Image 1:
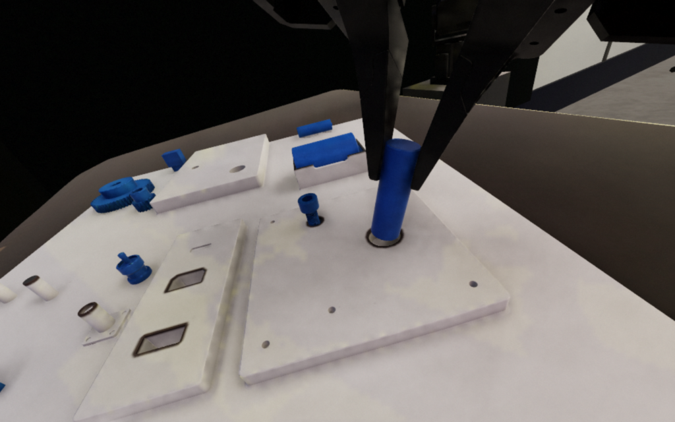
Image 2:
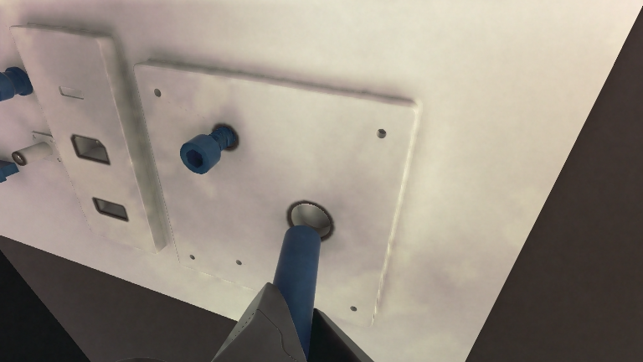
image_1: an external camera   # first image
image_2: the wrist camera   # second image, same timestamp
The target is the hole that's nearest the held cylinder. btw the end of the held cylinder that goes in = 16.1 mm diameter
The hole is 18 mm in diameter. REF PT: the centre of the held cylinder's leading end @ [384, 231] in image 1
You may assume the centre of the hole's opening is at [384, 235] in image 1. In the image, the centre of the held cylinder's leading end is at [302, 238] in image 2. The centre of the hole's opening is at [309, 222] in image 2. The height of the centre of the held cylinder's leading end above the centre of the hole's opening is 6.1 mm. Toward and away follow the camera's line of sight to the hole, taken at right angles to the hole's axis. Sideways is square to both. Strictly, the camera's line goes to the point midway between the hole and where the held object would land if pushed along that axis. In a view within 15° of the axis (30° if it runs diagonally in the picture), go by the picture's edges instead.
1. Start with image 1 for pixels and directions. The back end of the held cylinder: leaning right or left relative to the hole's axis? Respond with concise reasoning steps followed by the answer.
Leading end at [384, 231]
30 mm back along its center line: [395, 183]
If it were straight, that would be at [379, 183]
The difference has a component of 16.2 px right
At about 2.14 px/mm, that's 16.2 / 2.14 = 7.6 mm
Its back end leans asin(7.6 / 30) = 15° that way, so its leading end points left
=> Right

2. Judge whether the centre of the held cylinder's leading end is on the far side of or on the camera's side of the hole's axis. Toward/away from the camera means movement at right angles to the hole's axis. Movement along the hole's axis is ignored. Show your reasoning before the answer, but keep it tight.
Image 1: leading end at [384, 231], hole at [384, 235]
Image 2: leading end at [302, 238], hole at [309, 222]
Let g be the gap along the axis, d the offset away from image 1's camera, and s the offset to the right in image 1
s ≈ 0.5 mm
In image 1 it looks 1.6 mm out along the axis: 0.76 g + 0.65 d = 1.6
In image 2 it looks 7.4 mm out along the axis: 0.67 g - 0.73 d - 0.1 s = 7.4
Solving: g = 6.1 mm, d = -4.6 mm
=> Camera's side
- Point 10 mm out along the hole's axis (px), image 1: [382, 221]
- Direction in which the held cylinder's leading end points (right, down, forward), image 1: [-0.06, 0.82, 0.57]
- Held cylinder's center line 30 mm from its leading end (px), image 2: [291, 300]
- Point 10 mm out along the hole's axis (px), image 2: [301, 236]
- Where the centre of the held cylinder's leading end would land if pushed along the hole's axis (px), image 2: [308, 230]
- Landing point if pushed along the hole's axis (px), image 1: [385, 240]
